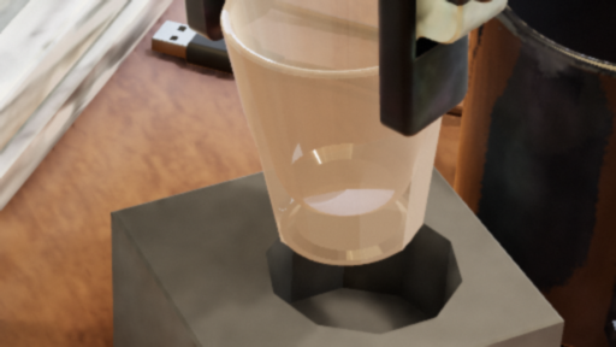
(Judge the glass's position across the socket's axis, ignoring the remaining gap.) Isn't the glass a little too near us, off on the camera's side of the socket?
No
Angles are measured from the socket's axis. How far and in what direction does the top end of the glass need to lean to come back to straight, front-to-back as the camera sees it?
2.6° toward the camera
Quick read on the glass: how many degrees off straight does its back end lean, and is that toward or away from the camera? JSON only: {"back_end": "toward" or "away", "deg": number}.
{"back_end": "away", "deg": 2.6}
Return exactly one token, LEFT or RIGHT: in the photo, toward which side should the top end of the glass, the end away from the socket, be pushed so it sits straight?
RIGHT
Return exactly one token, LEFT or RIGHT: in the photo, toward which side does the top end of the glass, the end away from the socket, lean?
LEFT
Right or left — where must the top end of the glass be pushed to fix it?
It must be pushed to the right.
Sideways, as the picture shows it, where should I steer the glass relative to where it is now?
Further right
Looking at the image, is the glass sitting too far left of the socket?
Yes
